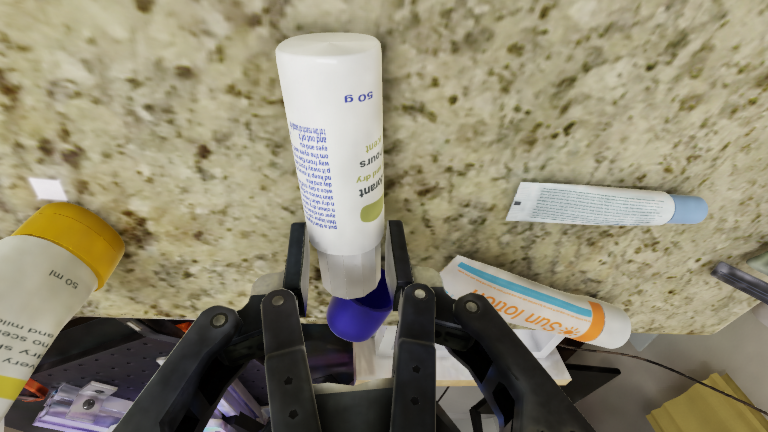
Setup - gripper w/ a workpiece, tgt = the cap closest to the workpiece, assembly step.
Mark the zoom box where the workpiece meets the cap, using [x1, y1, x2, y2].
[180, 10, 540, 370]
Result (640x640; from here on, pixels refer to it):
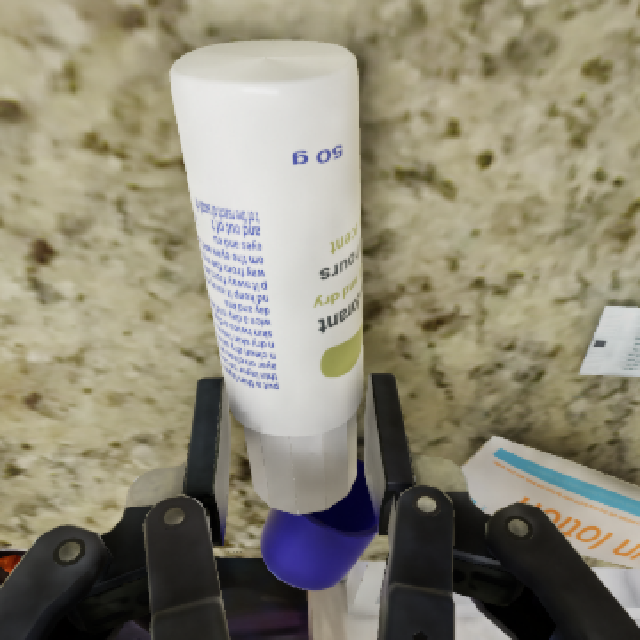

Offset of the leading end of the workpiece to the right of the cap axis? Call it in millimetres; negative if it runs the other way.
-12.6

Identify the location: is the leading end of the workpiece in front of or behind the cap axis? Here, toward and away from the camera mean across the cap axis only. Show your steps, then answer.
Leading end at (304, 472), cap at (339, 489)
Gap along the axis ≈ 11.7 mm
Pushed straight in, it lands at (291, 495)
Its miss has a component of 29.4 px toward the viewer
Scale that way ≈ 2.22 px/mm
Offset = 29.4 / 2.22 = 13.2 mm
Final answer: In front

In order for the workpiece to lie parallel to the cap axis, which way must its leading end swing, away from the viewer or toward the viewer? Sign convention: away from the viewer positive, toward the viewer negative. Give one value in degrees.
-10

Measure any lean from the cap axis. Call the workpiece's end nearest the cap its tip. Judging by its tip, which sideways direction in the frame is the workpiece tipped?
Right

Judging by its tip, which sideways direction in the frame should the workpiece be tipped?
Left

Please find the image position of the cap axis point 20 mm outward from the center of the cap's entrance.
(363, 450)

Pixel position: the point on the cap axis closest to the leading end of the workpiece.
(353, 466)

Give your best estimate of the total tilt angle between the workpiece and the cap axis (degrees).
24°
